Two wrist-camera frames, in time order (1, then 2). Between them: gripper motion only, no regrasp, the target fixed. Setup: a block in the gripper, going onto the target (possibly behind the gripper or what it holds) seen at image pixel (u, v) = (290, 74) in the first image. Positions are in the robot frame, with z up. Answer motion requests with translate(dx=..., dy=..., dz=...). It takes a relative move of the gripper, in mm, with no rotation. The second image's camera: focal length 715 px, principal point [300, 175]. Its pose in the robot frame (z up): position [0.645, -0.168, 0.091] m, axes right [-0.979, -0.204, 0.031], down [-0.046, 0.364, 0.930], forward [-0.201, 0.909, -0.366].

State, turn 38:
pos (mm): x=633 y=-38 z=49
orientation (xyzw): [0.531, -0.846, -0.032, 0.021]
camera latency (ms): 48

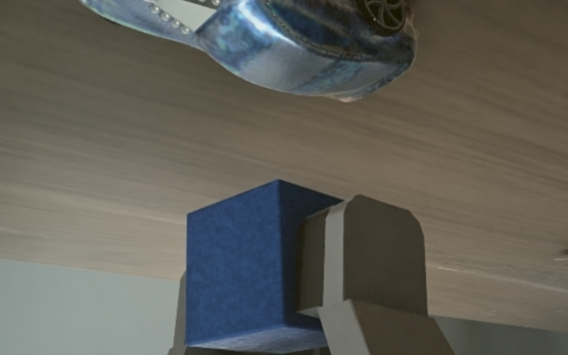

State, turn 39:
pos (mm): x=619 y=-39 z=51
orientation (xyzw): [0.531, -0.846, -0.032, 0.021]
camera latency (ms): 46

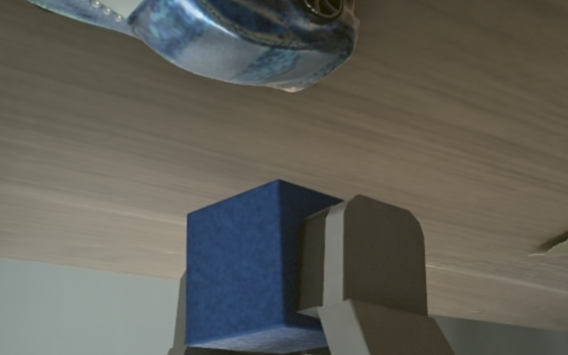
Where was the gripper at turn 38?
x=633 y=-38 z=49
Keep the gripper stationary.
translate(dx=0, dy=0, dz=0)
